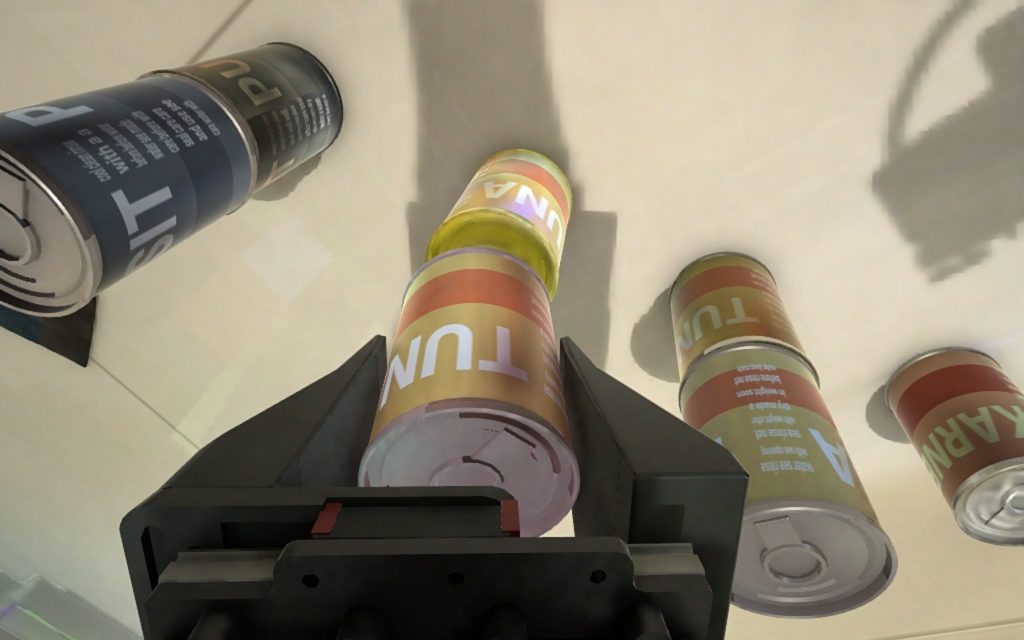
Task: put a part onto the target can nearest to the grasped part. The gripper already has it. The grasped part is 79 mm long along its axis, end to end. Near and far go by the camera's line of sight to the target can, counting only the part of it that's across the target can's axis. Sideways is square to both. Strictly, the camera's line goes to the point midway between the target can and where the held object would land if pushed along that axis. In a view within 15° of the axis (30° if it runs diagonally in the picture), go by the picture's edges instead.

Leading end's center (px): (477, 312)
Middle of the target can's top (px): (490, 274)
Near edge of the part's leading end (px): (503, 250)
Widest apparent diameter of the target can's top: 136 px
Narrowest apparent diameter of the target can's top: 116 px
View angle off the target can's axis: 31°
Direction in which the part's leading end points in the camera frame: [-0.03, -0.57, 0.82]
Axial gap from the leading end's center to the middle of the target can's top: 24 mm
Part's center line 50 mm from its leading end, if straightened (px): (437, 404)
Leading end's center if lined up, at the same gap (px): (476, 305)
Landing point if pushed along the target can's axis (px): (490, 281)
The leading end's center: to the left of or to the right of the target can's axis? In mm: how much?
Right, 1 mm
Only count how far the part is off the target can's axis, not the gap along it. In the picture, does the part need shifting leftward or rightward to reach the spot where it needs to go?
It needs shifting leftward.
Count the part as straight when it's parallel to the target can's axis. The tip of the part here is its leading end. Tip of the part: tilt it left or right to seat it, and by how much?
Right by 11°
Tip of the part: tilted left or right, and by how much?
Left by 11°
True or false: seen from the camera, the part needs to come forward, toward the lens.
True
